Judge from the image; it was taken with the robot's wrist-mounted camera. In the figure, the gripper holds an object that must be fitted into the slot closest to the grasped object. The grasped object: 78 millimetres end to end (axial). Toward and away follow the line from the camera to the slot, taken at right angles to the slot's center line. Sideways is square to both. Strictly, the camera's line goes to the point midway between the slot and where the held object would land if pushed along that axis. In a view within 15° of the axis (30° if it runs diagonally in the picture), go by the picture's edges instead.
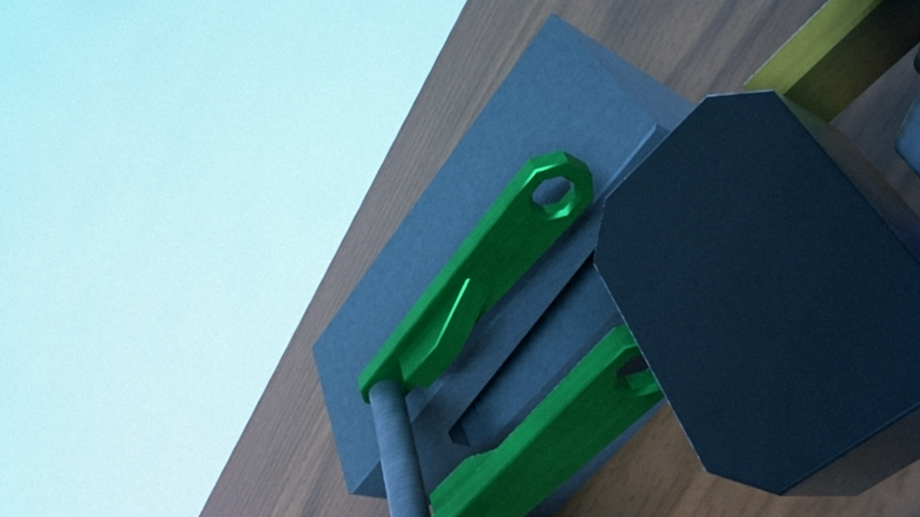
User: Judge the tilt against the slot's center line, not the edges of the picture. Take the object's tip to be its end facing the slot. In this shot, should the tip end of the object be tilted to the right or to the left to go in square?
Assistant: It should be tilted to the left.
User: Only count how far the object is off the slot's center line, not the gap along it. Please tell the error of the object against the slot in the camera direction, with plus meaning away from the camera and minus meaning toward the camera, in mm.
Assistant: -35 mm
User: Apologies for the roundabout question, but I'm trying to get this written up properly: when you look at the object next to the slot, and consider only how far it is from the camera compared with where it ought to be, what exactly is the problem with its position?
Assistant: It's too close to the camera
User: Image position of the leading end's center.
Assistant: (462, 284)
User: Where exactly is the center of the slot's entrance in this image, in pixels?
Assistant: (551, 343)
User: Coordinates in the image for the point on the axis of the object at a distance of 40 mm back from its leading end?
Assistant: (518, 455)
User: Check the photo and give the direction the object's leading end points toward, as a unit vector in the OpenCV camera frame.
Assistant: [-0.22, -0.65, 0.73]
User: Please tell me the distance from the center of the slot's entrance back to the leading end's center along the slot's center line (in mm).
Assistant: 4 mm
